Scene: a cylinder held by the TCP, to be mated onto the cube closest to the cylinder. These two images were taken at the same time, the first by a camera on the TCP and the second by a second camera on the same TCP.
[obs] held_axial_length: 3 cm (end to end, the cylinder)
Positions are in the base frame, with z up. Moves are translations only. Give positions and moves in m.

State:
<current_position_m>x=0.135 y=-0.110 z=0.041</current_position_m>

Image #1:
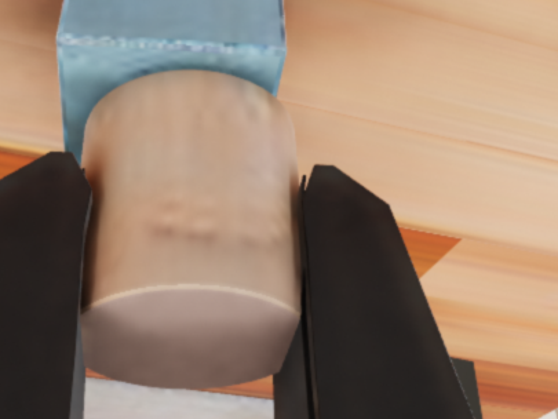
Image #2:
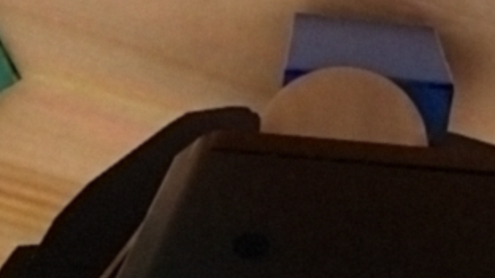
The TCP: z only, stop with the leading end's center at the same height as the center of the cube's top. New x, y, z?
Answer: x=0.135 y=-0.110 z=0.041
